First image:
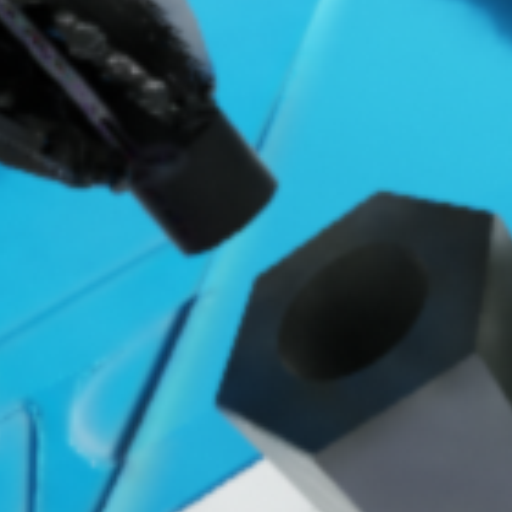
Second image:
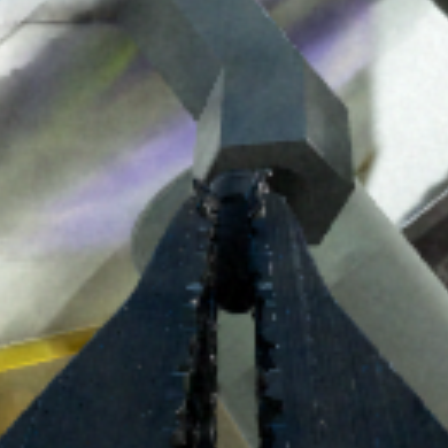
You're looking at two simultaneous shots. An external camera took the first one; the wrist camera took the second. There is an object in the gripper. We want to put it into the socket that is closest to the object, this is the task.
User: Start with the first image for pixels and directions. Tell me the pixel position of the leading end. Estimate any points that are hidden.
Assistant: (229, 216)
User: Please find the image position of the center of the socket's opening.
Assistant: (350, 309)
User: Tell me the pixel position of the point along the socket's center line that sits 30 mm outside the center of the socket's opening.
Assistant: (106, 37)
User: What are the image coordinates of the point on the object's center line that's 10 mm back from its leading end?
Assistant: (154, 127)
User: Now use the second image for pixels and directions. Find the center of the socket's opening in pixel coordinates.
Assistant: (271, 198)
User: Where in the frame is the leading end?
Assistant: (239, 196)
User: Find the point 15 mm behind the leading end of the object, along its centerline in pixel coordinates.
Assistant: (237, 246)
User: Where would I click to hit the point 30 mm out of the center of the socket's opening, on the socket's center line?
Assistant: (271, 325)
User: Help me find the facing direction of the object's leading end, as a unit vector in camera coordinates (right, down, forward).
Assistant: [-0.03, -0.55, 0.84]
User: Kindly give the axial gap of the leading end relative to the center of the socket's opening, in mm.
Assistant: 8.8
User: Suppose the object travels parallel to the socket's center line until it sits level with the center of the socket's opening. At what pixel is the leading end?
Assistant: (240, 162)
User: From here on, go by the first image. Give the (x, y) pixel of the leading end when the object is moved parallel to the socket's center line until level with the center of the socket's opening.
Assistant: (287, 281)
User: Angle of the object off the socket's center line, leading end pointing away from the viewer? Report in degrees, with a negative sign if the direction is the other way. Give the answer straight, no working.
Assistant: -9.8
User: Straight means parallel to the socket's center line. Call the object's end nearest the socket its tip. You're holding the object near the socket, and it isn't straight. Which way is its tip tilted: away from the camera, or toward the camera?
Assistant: toward
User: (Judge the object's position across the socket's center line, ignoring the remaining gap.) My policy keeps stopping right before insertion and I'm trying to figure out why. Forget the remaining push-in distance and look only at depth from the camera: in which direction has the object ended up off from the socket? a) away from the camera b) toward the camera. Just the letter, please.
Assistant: a
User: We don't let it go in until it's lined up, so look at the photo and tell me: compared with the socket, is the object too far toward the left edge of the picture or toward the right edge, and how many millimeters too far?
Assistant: Toward the left edge, 2.7 mm
